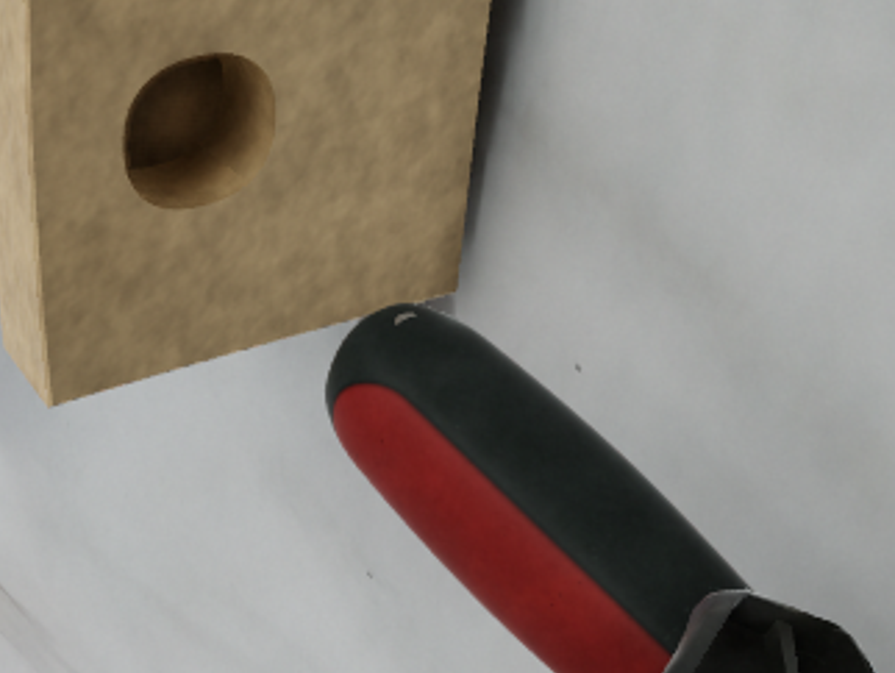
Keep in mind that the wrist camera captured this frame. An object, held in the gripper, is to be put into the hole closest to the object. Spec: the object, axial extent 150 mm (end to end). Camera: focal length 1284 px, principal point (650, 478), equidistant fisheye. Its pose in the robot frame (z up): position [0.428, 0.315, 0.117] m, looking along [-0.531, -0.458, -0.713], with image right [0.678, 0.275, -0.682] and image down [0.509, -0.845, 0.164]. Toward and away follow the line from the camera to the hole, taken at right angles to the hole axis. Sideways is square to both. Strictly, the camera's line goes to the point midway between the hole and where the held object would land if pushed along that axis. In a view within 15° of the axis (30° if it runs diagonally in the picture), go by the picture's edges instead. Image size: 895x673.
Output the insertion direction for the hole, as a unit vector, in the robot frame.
[-1.00, 0.00, 0.00]

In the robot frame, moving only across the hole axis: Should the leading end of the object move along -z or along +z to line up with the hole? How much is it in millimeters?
+z, 4.6 mm

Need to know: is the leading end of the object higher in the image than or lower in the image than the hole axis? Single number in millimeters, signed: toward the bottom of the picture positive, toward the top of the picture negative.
7.2

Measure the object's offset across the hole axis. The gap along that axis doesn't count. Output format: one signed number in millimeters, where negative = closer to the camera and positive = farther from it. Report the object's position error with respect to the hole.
10.6

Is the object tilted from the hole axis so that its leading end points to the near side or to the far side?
Near side

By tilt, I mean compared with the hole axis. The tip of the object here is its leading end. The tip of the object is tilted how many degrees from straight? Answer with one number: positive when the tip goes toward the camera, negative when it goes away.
+16°

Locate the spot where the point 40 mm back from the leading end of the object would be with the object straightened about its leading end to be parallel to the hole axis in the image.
(616, 551)

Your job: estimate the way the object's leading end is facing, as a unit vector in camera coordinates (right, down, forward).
[-0.69, -0.66, 0.29]

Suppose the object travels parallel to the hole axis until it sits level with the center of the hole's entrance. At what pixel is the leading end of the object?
(219, 224)

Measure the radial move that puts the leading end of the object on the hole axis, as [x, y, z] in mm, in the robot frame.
[0.0, 12.0, 4.6]

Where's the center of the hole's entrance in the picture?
(201, 132)

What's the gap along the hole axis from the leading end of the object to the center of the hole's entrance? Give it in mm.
33.6 mm

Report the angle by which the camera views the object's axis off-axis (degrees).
60°

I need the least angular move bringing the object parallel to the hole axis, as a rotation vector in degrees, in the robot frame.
[0, -9, 14]

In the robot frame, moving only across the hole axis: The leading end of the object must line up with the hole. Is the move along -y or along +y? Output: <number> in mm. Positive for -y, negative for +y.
-12.0

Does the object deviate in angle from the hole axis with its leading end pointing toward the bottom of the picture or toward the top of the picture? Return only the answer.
Up
